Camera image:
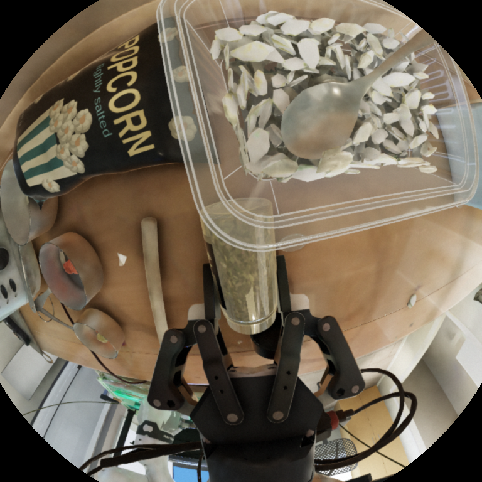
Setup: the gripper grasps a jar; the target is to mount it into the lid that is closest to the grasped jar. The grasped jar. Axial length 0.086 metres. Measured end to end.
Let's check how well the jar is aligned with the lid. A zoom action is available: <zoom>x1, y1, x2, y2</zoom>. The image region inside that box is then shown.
<zoom>190, 210, 340, 360</zoom>
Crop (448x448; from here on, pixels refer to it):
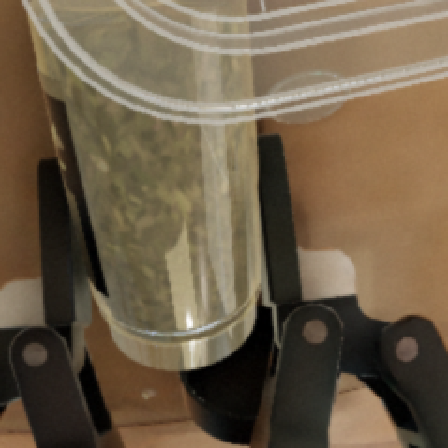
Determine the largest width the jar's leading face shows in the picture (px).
146 px
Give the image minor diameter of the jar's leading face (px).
101 px
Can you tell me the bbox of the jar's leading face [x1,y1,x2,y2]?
[110, 268, 255, 370]
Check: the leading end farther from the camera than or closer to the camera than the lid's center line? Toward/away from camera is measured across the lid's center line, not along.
farther
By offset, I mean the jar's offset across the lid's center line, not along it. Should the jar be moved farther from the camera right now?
No
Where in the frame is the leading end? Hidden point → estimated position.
(182, 314)
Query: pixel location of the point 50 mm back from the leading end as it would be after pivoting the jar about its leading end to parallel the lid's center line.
(158, 141)
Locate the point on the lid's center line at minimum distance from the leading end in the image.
(259, 314)
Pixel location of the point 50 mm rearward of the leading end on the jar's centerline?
(157, 148)
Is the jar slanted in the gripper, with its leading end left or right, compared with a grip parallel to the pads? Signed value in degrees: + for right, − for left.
+1
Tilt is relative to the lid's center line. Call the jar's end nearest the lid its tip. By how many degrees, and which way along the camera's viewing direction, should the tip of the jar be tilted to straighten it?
4° toward the camera
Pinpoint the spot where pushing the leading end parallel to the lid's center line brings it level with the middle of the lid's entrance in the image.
(187, 356)
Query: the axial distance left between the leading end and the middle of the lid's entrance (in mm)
16 mm
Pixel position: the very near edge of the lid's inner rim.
(269, 416)
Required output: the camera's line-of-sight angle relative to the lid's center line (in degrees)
44°
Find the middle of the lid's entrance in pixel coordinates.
(260, 356)
